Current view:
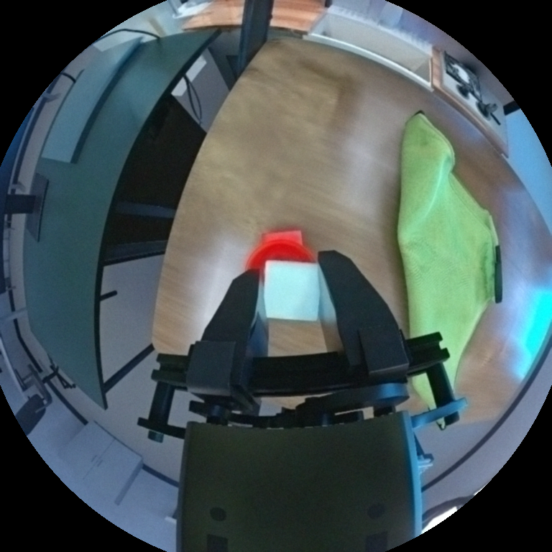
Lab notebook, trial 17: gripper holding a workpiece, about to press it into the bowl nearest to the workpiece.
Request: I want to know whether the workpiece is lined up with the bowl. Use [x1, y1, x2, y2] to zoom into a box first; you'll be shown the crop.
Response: [230, 200, 380, 350]
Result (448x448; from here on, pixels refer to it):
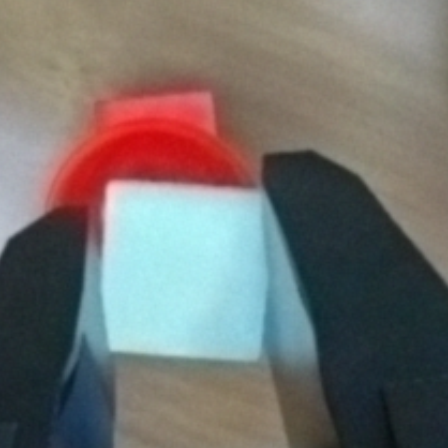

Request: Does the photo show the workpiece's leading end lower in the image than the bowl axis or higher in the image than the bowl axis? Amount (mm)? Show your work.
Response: Leading end at (185, 253), bowl at (153, 231)
Gap along the axis ≈ 22.0 mm
Pushed straight in, it lands at (186, 228)
Its miss has a component of 3.6 px toward the top of the picture
Scale that way ≈ 4.73 px/mm
Offset = 3.6 / 4.73 = 0.8 mm
Answer: 0.8 mm higher

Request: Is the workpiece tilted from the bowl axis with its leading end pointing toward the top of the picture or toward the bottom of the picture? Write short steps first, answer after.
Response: Leading end at (185, 253)
20 mm back along its center line: (185, 271)
If it were straight, that would be at (185, 287)
The difference has a component of 15.9 px toward the top of the picture
At about 6.87 px/mm, that's 15.9 / 6.87 = 2.3 mm
Its tail end leans asin(2.3 / 20) = 7° that way, so its leading end points toward the bottom of the picture
Answer: down
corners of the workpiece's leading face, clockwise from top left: (123, 180), (257, 189), (246, 325), (115, 315)
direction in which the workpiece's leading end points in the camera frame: [0.08, -0.08, 0.99]
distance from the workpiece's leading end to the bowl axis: 6.8 mm
